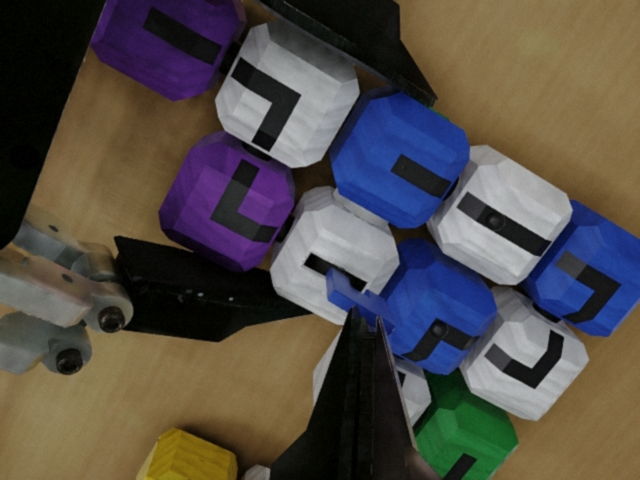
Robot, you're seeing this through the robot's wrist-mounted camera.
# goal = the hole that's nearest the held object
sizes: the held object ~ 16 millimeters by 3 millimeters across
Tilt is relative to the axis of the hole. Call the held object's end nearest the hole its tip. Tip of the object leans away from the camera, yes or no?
Yes
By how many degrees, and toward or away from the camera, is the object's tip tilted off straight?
8.4 degrees, away from the camera.
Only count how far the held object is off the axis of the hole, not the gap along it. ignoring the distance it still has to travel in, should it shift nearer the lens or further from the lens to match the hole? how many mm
nearer the lens, 3.2 mm
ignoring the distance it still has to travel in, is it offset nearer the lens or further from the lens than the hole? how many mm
further from the lens, 3.2 mm
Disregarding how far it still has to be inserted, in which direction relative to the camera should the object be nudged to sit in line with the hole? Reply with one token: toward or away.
toward
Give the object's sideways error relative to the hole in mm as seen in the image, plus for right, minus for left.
+4.2 mm
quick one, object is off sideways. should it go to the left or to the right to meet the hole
to the left
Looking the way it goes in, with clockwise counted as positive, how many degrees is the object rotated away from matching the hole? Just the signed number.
+2.0
